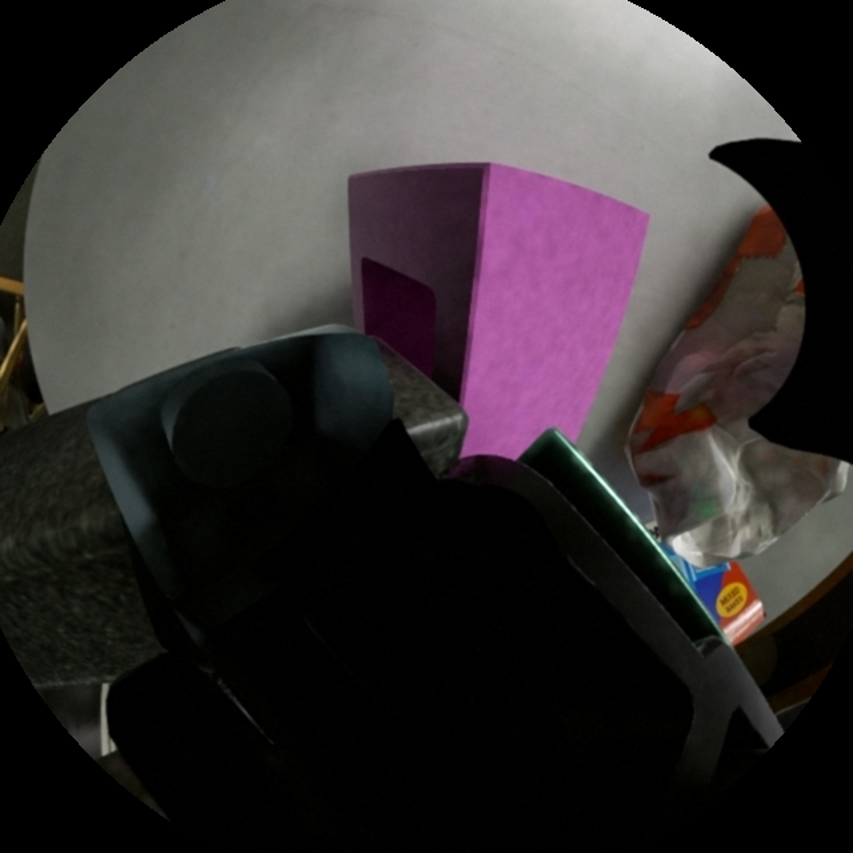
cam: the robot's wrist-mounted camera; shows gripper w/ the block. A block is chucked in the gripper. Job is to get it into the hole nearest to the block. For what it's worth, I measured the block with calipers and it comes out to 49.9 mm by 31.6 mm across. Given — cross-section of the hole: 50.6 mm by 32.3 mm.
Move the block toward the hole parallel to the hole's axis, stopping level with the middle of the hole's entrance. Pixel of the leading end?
[426, 458]
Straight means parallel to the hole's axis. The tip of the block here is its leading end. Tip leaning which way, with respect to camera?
Away from the camera.
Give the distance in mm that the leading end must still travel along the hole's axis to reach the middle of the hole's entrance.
6 mm
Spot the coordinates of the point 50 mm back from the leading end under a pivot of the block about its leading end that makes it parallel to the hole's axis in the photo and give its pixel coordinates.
[189, 551]
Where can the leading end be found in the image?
[404, 467]
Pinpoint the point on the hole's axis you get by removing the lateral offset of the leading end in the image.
[370, 383]
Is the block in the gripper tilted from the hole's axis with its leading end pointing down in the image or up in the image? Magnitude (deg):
Down, 4.0°
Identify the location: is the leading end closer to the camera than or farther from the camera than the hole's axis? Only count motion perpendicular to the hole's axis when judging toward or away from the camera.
Closer
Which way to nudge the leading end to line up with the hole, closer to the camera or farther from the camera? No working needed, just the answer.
Farther
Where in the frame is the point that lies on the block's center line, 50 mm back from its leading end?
[175, 541]
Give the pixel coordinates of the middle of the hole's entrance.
[392, 376]
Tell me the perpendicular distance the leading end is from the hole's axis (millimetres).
20 mm
